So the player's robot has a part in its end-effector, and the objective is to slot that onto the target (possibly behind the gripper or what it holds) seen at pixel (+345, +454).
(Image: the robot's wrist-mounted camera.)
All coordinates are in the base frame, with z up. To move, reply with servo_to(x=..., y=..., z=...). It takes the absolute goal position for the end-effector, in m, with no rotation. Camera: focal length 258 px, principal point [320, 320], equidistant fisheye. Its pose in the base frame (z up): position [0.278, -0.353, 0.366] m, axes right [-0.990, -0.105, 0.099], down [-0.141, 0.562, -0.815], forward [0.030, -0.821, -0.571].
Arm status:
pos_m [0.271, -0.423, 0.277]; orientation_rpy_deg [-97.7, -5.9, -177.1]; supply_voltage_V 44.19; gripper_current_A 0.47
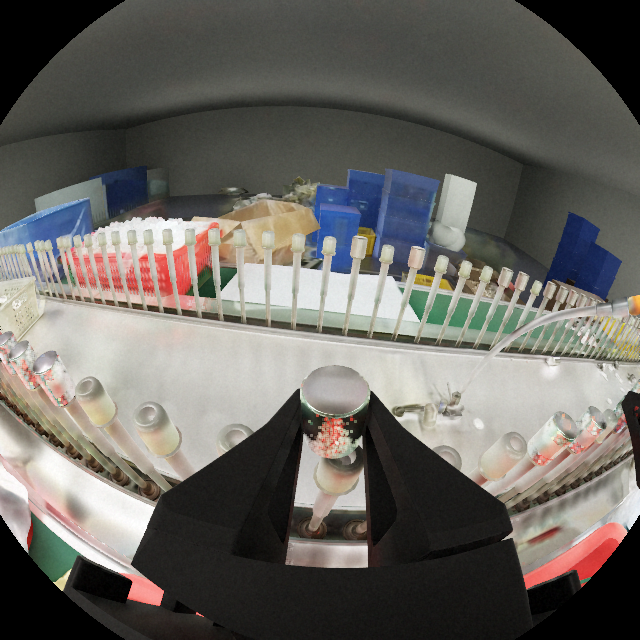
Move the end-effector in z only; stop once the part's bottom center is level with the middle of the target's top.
servo_to(x=0.271, y=-0.423, z=0.273)
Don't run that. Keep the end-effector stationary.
servo_to(x=0.271, y=-0.423, z=0.277)
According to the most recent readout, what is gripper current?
0.47 A
